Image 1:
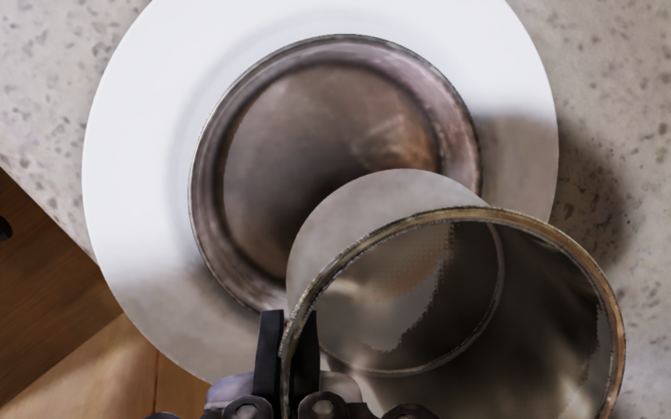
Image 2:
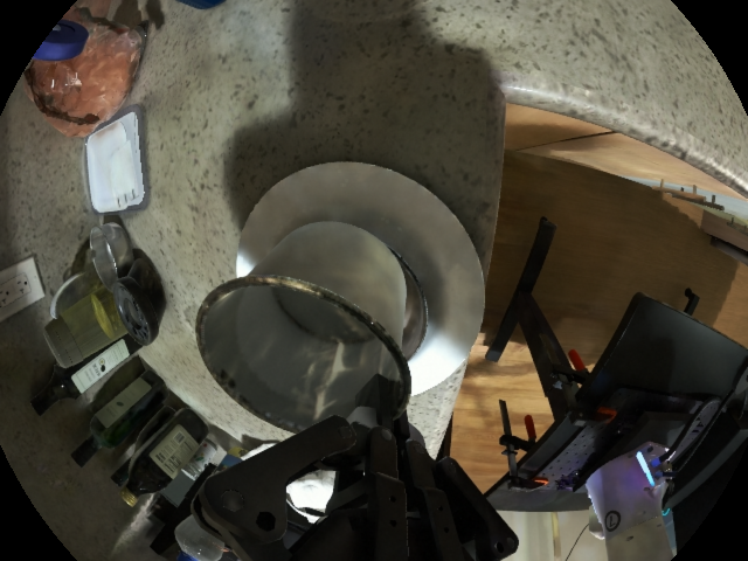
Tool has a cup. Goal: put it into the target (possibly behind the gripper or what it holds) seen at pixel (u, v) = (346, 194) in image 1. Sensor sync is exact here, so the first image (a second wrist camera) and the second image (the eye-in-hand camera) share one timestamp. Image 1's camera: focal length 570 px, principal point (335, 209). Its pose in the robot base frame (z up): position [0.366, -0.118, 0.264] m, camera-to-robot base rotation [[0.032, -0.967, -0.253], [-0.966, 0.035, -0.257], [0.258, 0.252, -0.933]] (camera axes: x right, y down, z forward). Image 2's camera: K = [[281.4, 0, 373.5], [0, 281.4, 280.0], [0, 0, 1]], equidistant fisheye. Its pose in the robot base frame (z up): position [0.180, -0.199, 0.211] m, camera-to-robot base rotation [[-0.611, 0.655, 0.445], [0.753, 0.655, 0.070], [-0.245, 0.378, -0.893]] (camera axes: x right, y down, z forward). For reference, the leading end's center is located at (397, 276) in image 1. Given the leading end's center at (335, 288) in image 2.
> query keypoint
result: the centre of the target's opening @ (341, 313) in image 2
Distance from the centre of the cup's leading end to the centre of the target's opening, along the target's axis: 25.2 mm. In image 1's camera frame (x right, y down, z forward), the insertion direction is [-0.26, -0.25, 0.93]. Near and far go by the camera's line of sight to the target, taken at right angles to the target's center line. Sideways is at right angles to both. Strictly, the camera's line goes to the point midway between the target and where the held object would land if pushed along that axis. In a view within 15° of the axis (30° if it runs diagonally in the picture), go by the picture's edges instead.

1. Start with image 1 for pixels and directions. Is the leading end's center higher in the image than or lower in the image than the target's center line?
Lower
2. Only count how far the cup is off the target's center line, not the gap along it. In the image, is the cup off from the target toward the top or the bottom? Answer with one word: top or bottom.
bottom
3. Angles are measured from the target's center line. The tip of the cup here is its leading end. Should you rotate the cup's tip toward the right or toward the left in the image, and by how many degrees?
Toward the left, 9°
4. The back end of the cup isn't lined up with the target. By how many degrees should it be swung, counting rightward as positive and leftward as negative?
+9°
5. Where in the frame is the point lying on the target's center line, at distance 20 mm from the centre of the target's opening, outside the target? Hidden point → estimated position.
(359, 205)
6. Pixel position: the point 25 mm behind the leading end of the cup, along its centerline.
(411, 301)
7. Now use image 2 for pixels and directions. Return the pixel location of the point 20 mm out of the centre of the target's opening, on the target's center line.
(332, 326)
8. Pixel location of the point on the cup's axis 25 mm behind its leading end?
(324, 310)
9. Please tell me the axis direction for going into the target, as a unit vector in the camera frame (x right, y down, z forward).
[0.25, -0.38, 0.89]
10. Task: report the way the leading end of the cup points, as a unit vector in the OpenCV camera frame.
[0.12, -0.48, 0.87]
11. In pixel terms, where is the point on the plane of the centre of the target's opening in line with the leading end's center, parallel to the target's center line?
(347, 274)
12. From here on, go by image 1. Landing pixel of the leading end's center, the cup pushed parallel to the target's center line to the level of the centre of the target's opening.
(377, 256)
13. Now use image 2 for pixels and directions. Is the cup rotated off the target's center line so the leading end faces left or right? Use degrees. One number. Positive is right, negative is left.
-9
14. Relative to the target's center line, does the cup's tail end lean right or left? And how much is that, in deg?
Right, 9 degrees
